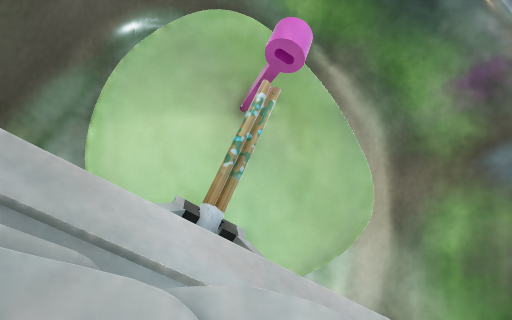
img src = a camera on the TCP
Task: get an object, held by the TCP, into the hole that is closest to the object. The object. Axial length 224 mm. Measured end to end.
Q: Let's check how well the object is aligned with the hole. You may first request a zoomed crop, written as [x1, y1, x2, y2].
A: [220, 10, 350, 140]
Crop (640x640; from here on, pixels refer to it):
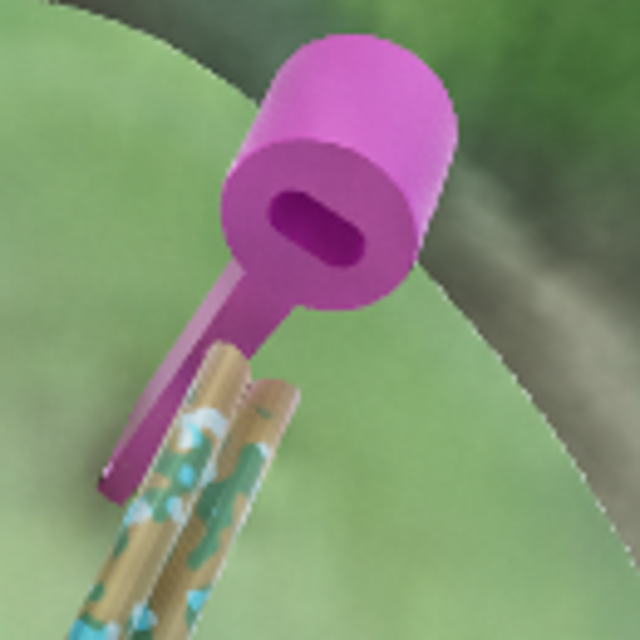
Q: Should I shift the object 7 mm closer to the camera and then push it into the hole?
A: No. Swing the object's tail end 2° right and 9° closer to the camera, pivoting on its leading end. Then make that move, and guide it straight in.
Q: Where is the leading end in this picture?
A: (256, 369)
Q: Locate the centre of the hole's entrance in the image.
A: (317, 229)
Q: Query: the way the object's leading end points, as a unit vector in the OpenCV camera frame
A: [0.38, -0.84, 0.38]
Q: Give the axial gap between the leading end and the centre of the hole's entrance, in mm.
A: 22 mm
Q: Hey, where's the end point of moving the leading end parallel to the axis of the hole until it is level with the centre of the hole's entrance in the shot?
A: (300, 264)
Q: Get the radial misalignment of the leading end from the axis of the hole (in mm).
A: 7 mm
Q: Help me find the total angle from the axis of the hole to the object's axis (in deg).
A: 9°
